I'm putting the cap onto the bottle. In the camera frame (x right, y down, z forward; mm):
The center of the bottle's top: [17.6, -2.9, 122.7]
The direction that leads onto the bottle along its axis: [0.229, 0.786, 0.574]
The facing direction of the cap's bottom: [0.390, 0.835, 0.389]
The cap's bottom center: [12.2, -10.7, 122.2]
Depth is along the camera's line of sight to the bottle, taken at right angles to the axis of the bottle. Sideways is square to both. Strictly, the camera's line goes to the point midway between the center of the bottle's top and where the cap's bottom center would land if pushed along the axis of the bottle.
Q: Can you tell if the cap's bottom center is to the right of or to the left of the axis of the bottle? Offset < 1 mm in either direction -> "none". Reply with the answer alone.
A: left

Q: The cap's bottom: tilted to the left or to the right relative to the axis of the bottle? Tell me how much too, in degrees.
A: right, 10°

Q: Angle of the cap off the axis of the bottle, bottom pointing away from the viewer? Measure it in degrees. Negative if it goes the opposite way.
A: -10

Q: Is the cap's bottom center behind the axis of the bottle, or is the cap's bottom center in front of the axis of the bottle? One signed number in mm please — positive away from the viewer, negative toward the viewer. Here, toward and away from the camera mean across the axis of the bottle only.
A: 4.2
